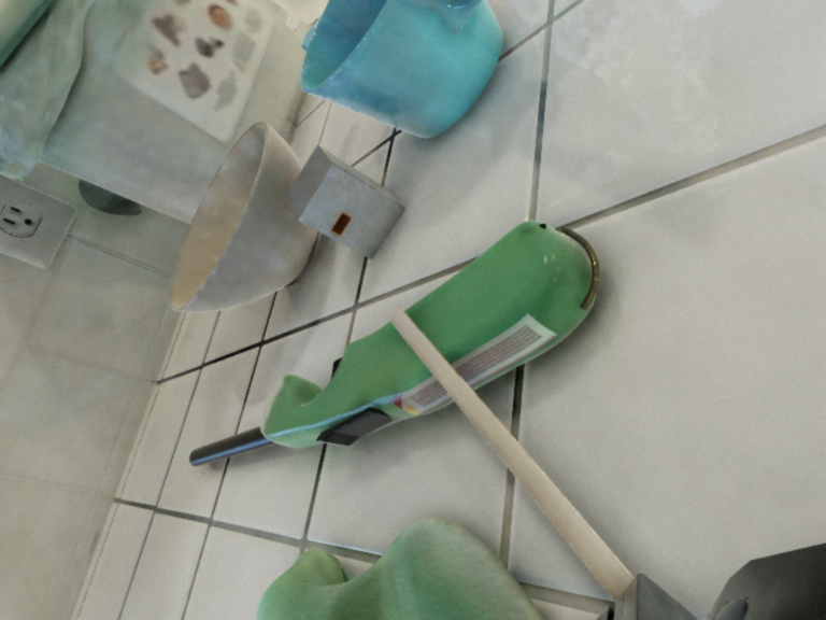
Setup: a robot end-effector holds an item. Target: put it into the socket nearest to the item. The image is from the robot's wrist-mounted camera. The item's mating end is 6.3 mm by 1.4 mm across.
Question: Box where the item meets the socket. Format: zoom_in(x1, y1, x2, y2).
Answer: zoom_in(280, 190, 490, 400)
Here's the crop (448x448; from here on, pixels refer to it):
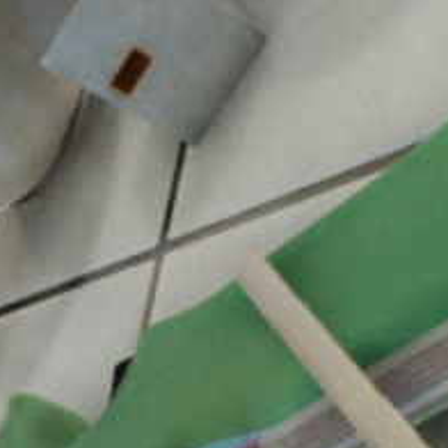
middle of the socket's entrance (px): [131, 71]
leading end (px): [244, 261]
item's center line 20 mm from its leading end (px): [296, 324]
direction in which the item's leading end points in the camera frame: [-0.43, -0.48, 0.76]
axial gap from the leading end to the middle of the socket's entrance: 8.7 cm
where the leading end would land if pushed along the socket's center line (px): [124, 77]
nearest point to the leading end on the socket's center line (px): [253, 255]

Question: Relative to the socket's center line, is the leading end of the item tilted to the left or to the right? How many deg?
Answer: 5 deg left

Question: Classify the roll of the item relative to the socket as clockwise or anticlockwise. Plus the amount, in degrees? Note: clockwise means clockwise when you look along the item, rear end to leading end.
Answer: 1 deg anticlockwise

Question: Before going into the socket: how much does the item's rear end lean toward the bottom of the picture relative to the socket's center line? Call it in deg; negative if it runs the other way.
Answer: 1
